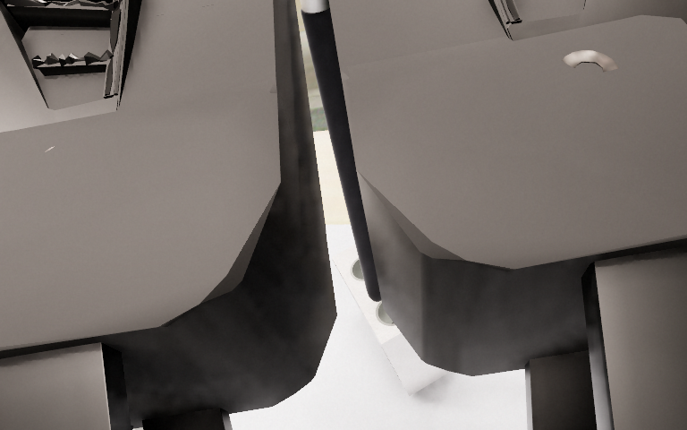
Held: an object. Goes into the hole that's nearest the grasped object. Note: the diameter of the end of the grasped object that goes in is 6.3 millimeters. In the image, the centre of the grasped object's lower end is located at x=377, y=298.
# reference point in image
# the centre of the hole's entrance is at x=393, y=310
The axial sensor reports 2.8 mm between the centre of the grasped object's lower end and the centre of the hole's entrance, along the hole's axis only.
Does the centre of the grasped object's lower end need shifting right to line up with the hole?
Yes
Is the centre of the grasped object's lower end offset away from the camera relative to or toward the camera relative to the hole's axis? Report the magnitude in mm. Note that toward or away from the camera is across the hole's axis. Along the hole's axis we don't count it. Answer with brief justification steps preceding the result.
Leading end at x=377, y=298, hole at x=393, y=310
Gap along the axis ≈ 2.8 mm
Pushed straight in, it lands at x=380, y=303
Its miss has a component of 11.9 px away from the camera
Scale that way ≈ 2.45 px/mm
Offset = 11.9 / 2.45 = 4.9 mm
Answer: Away, 4.9 mm
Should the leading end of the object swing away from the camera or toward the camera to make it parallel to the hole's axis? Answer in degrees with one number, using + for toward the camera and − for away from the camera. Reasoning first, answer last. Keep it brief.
Leading end at x=377, y=298
50 mm back along its center line: x=355, y=188
If it were straight, that would be at x=325, y=193
The difference has a component of 7.1 px toward the camera
At about 2.4 px/mm, that's 7.1 / 2.4 = 3.0 mm
Its top leans asin(3.0 / 50) = 3° that way, so its leading end points away from the camera
Answer: +3
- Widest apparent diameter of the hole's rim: 32 px
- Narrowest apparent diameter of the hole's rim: 26 px
